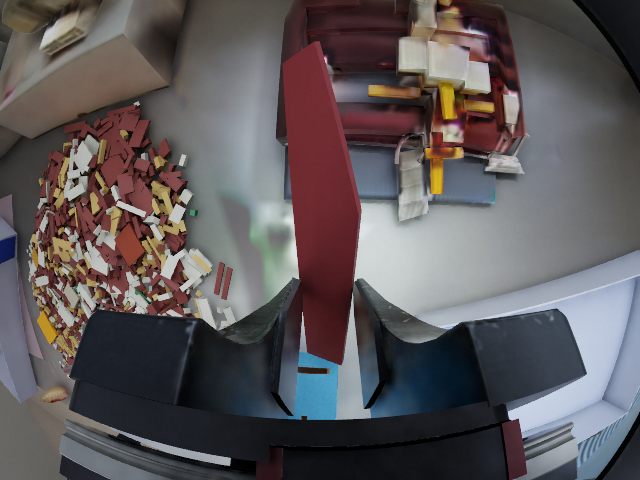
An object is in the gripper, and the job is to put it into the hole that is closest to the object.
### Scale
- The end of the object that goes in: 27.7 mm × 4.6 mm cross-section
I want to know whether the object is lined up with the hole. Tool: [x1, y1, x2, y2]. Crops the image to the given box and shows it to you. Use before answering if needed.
[250, 270, 420, 440]
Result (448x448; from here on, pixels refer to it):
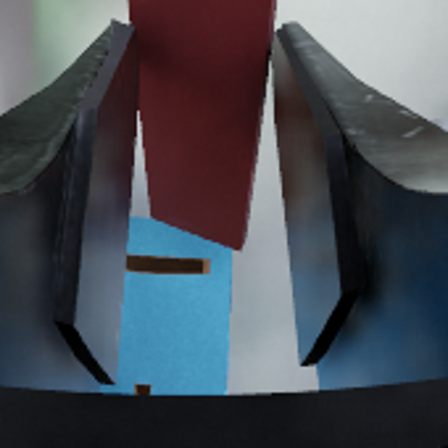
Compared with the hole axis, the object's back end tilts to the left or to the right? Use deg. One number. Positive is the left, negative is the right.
1
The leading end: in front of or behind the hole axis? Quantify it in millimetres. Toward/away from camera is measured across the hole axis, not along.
in front, 5 mm
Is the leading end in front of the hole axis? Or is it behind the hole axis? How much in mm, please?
in front, 5 mm
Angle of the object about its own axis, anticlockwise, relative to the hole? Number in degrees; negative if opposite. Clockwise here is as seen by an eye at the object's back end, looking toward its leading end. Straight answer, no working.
-20
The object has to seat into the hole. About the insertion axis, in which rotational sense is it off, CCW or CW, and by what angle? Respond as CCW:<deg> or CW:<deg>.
CW:20
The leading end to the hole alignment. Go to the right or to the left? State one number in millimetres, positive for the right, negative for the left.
-12
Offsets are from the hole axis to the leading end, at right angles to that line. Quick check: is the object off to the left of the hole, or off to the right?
It's off to the right.
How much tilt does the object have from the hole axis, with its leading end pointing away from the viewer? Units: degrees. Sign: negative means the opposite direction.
7
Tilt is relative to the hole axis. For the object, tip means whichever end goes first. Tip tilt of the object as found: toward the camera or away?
As found, the tip is tilted 7° away from the camera.
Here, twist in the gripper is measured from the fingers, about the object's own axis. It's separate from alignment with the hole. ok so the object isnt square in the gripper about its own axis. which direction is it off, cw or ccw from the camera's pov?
cw
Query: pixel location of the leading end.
(197, 229)
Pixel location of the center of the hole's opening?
(156, 265)
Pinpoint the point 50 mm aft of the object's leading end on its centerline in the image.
(196, 135)
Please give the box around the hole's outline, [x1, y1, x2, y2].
[109, 254, 203, 273]
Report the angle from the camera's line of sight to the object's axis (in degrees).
26 degrees
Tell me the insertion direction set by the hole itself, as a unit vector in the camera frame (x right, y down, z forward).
[0.01, 0.83, 0.56]
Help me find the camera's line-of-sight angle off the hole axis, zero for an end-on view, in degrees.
30 degrees
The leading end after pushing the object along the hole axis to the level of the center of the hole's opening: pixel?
(197, 277)
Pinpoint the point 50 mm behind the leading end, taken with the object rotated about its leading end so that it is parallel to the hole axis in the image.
(198, 113)
